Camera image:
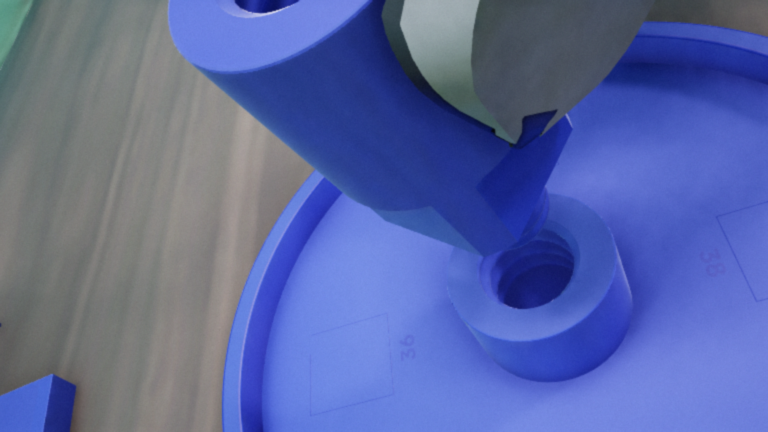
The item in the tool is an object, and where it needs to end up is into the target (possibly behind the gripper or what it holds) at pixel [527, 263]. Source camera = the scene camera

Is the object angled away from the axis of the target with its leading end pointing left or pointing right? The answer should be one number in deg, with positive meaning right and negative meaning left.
6
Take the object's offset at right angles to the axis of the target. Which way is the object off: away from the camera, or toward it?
away
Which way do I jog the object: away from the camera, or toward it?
toward
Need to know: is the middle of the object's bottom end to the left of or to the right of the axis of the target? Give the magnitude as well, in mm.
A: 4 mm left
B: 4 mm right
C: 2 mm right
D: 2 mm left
C
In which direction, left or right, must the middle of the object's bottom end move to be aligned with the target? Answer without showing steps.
left
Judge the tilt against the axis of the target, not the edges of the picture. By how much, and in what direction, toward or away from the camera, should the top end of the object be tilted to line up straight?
7° away from the camera
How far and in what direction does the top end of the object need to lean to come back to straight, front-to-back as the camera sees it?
7° away from the camera
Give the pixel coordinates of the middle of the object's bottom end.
[511, 217]
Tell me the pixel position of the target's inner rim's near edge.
[547, 303]
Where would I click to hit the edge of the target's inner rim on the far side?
[508, 226]
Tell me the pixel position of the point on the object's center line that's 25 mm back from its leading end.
[471, 167]
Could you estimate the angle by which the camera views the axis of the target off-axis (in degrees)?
34 degrees
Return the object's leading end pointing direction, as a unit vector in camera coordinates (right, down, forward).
[0.47, 0.42, 0.78]
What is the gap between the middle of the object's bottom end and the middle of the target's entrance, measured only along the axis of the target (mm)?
18 mm
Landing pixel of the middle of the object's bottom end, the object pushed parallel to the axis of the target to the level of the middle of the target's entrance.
[530, 256]
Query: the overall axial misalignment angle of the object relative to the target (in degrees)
9 degrees
